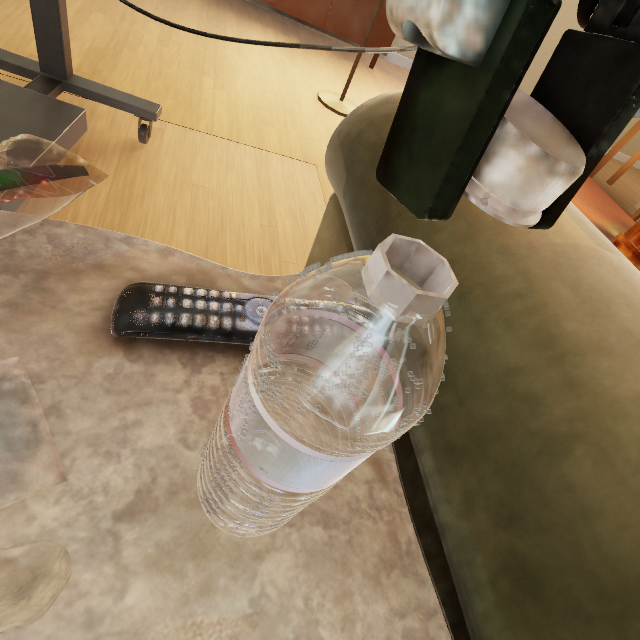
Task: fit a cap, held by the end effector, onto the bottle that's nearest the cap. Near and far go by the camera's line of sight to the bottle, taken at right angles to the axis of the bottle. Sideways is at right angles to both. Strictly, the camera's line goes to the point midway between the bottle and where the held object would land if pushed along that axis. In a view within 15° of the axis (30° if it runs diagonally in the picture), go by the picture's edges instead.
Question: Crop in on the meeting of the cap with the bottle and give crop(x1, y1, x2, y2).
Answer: crop(280, 50, 610, 380)
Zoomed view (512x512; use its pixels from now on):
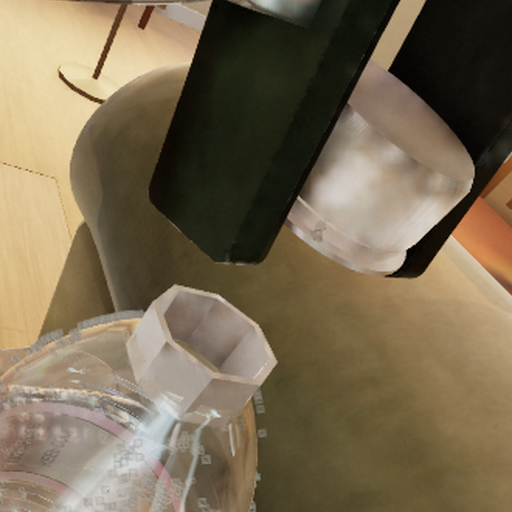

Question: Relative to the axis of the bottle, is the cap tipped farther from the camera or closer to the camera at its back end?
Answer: Closer

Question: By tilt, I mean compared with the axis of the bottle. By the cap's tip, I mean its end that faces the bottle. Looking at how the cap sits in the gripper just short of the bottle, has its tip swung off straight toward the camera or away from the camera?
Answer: Its tip has swung 4° away from the camera.

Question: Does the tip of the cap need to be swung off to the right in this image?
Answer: Yes.

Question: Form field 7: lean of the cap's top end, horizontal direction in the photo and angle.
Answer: Right, 7°
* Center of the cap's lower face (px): [318, 197]
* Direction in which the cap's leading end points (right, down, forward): [-0.42, 0.51, 0.75]
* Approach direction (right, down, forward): [-0.36, 0.61, 0.70]

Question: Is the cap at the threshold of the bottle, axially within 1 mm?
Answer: No
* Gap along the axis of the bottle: 2.71 cm
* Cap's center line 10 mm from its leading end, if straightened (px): [368, 132]
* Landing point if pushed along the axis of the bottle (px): [216, 331]
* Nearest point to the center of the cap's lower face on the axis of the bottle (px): [317, 198]
